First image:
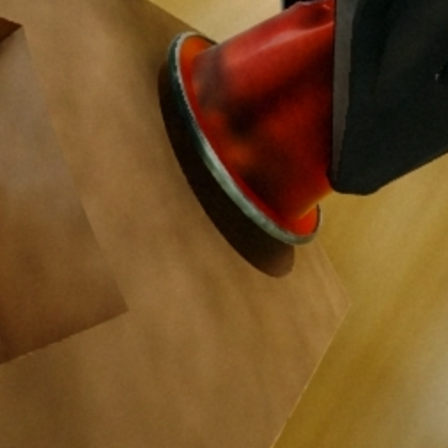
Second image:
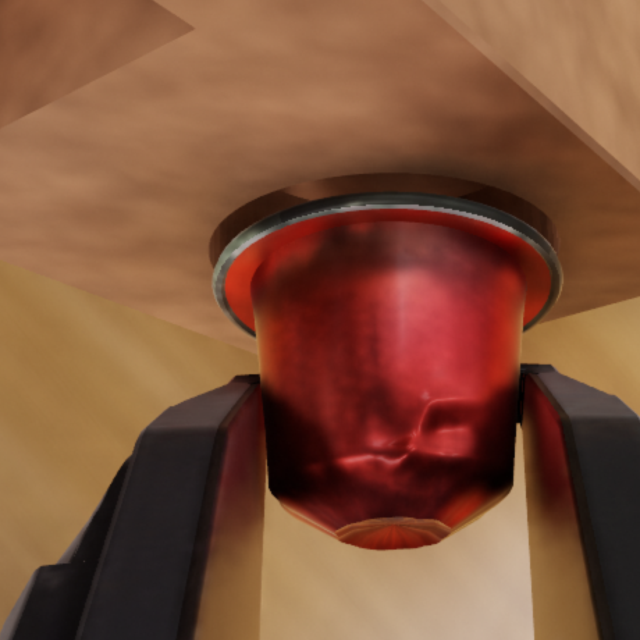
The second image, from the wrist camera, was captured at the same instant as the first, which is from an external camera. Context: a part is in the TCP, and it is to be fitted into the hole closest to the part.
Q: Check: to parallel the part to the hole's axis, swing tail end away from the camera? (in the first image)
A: yes

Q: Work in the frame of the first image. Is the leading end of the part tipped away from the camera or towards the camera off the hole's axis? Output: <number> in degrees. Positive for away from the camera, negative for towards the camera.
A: 4

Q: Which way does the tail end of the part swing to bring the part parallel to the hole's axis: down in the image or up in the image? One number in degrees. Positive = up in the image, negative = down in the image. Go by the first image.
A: -4

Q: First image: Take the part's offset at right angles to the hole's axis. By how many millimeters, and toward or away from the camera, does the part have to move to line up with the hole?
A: 2.1 mm away from the camera.

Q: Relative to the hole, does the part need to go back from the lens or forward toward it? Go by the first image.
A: Back from the lens, 2.1 mm.

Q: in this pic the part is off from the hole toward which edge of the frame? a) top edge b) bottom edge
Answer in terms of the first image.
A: a

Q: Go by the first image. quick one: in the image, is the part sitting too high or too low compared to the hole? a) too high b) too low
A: a

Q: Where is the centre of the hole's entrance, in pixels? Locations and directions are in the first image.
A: (232, 164)

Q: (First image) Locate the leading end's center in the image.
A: (245, 138)

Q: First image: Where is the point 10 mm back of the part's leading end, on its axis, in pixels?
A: (299, 103)

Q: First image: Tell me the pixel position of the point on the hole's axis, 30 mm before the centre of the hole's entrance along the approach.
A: (401, 73)

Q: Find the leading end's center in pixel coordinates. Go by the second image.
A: (389, 283)

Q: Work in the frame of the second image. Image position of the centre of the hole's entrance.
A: (386, 257)

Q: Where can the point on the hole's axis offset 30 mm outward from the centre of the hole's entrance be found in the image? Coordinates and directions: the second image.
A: (393, 526)

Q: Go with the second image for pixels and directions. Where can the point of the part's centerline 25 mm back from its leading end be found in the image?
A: (393, 508)

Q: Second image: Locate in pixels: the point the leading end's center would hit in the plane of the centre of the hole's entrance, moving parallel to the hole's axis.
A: (388, 244)

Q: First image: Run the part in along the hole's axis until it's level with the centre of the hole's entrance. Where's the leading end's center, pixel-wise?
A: (220, 151)
